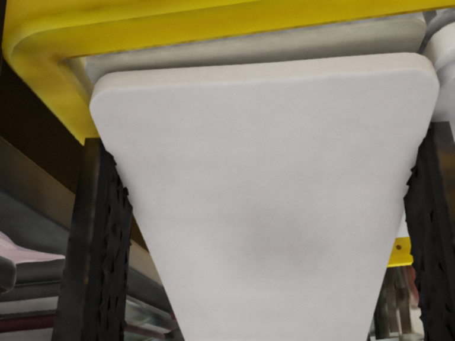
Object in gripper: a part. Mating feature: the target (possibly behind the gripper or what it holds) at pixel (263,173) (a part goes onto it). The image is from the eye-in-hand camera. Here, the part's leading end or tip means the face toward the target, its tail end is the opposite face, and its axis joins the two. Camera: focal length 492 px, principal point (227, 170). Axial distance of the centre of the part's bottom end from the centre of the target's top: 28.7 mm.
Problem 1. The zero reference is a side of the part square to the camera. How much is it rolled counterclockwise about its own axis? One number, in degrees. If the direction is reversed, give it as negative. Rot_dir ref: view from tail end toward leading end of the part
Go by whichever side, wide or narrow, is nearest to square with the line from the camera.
+1
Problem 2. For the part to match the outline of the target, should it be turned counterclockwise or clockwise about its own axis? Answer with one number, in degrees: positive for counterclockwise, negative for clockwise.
+1
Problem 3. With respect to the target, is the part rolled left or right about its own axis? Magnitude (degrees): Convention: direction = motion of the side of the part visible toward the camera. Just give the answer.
right, 1 deg
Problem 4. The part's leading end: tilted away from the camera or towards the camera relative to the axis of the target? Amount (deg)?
away, 19 deg
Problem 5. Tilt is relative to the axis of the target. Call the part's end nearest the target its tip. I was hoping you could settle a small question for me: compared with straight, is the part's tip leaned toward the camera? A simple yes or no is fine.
No
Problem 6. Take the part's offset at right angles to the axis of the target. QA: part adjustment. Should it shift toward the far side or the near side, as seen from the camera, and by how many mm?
Near side, 3.1 mm
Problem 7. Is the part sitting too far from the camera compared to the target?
Yes
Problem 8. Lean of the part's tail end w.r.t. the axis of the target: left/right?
left
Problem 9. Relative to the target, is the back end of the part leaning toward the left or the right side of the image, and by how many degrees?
Toward the left side, 3 degrees
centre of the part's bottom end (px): (269, 257)
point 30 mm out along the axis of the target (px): (273, 259)
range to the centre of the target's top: 17.0 cm
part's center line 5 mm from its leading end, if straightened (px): (270, 272)
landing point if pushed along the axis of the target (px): (260, 176)
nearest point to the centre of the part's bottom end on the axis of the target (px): (272, 255)
